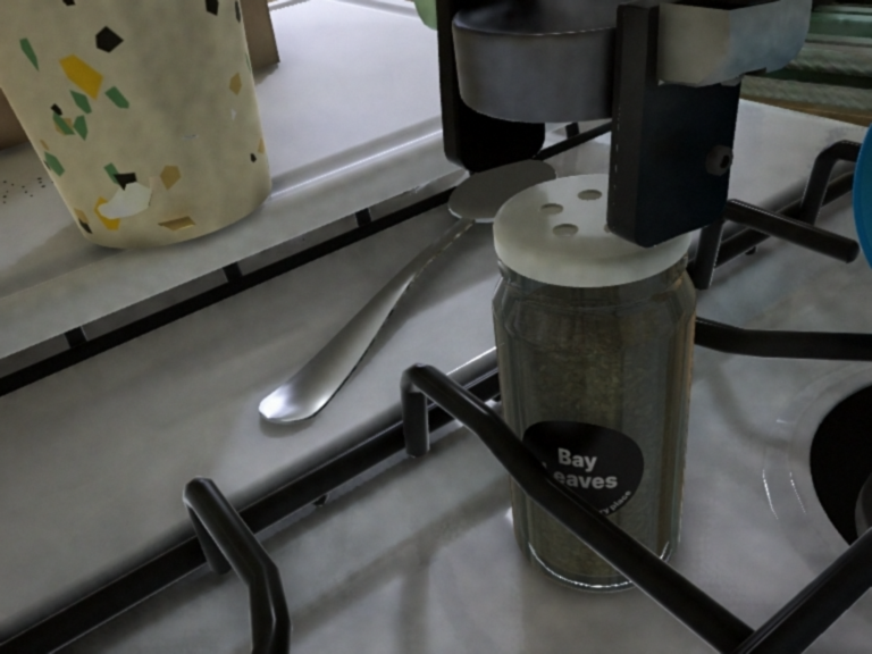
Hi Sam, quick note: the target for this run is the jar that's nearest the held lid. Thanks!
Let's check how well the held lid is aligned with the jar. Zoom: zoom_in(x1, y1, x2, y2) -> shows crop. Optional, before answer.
zoom_in(380, 0, 870, 490)
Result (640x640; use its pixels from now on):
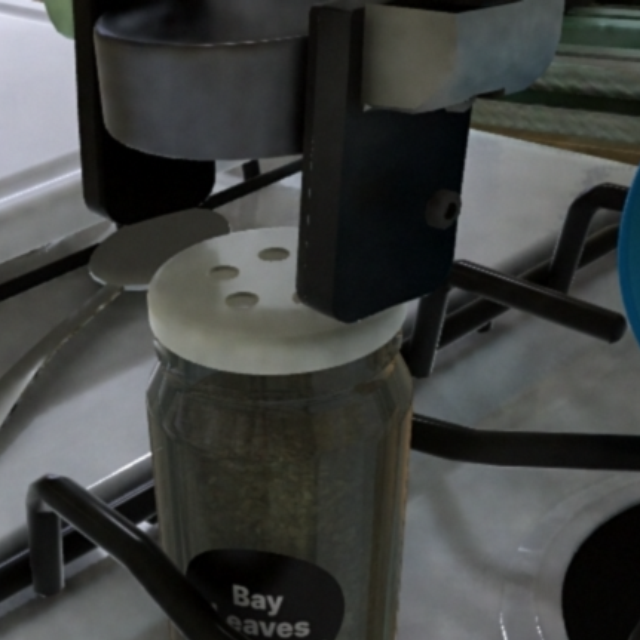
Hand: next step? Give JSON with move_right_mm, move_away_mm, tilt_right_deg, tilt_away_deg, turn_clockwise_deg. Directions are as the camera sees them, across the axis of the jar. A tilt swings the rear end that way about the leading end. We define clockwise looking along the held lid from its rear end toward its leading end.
{"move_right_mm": 1.2, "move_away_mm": 1.9, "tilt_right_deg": 1, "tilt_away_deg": -1, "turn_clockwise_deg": 0}
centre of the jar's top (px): (274, 277)
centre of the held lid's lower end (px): (261, 106)
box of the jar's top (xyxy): [148, 225, 407, 340]
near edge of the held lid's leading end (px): (262, 161)
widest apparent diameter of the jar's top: 259 px
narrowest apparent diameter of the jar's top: 114 px
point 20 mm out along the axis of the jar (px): (271, 151)
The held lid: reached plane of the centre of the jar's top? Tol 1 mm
no
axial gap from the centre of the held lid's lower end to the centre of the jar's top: 27 mm
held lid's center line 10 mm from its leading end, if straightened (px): (259, 32)
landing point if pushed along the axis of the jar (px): (266, 283)
